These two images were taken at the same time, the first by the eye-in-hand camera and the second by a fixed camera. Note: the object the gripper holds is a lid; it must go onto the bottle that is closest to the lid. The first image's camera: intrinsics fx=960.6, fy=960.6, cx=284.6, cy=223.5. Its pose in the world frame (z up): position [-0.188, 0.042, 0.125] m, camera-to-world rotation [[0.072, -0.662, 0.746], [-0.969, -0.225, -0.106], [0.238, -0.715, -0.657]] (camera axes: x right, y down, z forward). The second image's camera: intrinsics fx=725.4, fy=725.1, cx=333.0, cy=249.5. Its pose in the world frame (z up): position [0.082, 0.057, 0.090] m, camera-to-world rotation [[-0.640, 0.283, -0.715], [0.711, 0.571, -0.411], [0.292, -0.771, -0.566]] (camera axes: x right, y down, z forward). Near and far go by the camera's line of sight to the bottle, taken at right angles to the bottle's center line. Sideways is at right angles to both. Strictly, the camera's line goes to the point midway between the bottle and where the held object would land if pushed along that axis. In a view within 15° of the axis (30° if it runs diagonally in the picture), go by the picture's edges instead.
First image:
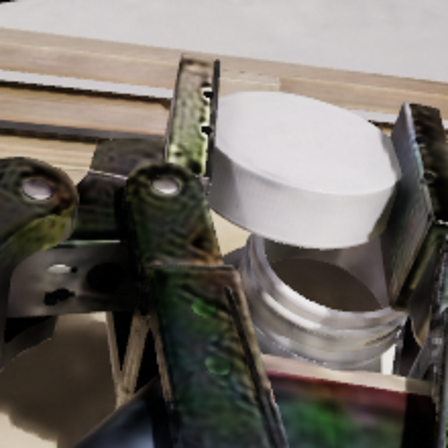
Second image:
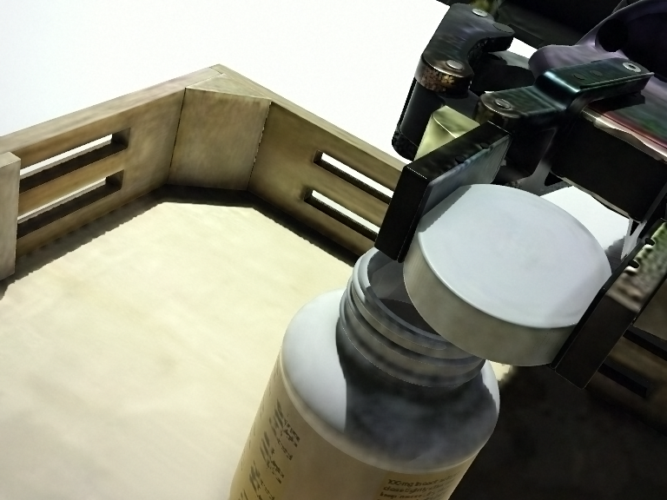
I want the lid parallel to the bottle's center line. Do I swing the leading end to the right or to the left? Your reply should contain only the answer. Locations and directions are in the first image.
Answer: left

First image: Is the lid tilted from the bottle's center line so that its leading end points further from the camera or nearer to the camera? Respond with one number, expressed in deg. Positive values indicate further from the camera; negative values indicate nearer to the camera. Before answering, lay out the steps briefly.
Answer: If it were straight, the lid would be seen about 51° from end-on
It's seen about 62° from end-on
Its top leans 62 - 51 = 11° further from the camera, so its leading end points nearer to the camera
Final answer: -11

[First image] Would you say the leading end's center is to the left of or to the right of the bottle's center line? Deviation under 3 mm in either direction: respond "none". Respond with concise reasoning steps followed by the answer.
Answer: Leading end at [289, 190], bottle at [338, 252]
Gap along the axis ≈ 11.5 mm
Pushed straight on, it lands at [275, 232]
Its miss has a component of 65.2 px to the left
Scale that way ≈ 4.98 px/mm
Offset = 65.2 / 4.98 = 13.1 mm
Final answer: left
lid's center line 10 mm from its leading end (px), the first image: [302, 145]
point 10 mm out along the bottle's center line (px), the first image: [352, 216]
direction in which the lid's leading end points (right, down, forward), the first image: [-0.24, 0.83, 0.50]
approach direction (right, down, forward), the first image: [-0.24, 0.72, 0.66]
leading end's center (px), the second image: [496, 287]
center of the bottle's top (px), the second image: [431, 289]
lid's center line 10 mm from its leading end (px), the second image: [512, 254]
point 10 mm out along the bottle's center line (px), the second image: [448, 255]
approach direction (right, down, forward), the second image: [-0.29, 0.77, 0.57]
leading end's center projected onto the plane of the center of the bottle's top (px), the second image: [474, 326]

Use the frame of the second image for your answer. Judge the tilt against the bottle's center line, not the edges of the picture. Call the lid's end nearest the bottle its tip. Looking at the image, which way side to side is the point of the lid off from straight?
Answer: Right

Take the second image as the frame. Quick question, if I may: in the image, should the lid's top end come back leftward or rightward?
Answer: It should come back 3° rightward.
